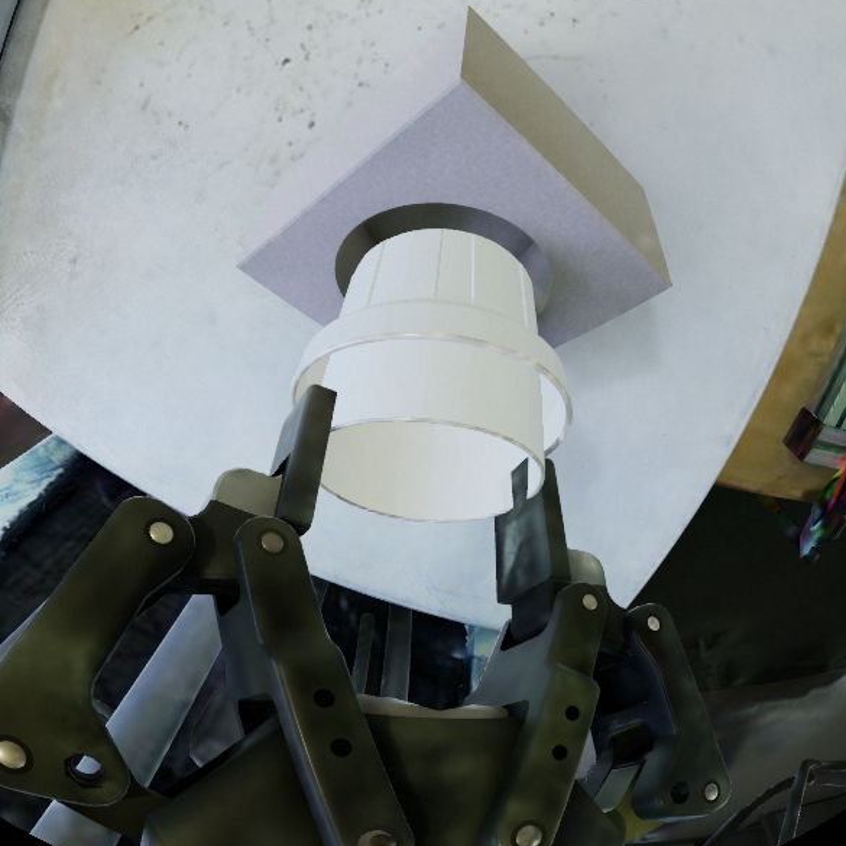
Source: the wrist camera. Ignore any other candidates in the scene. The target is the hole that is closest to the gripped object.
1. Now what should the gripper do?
Swing the gripped object's back end 4° away from the viewer, pivoting on its leading end. Move the gripped object 3.5 mm away from the viewer. Then guide it straight in.
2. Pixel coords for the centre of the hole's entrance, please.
(441, 286)
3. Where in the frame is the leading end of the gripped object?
(441, 297)
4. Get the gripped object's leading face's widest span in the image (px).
181 px
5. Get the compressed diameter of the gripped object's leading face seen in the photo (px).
126 px
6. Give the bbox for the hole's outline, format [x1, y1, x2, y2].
[335, 202, 551, 348]
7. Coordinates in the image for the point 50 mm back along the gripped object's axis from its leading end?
(428, 430)
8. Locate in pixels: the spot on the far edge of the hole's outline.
(434, 347)
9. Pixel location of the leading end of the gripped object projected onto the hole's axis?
(439, 303)
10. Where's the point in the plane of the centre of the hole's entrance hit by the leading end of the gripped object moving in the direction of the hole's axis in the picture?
(443, 279)
